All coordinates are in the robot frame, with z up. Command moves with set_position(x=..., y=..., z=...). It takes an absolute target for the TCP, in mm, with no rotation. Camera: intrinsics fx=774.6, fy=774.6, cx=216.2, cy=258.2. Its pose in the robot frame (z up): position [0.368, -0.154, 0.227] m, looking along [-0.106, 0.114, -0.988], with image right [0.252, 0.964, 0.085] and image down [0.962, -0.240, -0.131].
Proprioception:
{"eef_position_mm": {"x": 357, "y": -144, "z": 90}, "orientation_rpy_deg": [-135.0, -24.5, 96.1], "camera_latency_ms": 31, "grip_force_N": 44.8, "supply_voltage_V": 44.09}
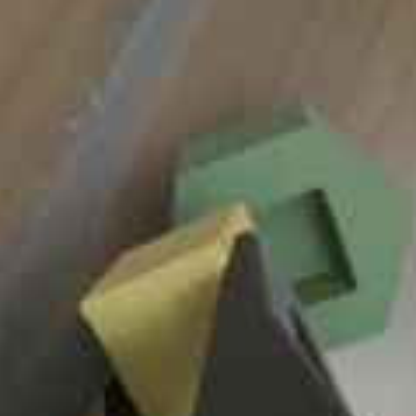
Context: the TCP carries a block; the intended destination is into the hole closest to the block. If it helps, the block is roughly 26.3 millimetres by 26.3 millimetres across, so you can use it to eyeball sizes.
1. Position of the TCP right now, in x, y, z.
{"x": 357, "y": -144, "z": 90}

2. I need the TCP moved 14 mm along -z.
set_position(x=357, y=-144, z=76)

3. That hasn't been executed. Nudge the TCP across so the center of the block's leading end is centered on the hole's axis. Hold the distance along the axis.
set_position(x=367, y=-130, z=88)
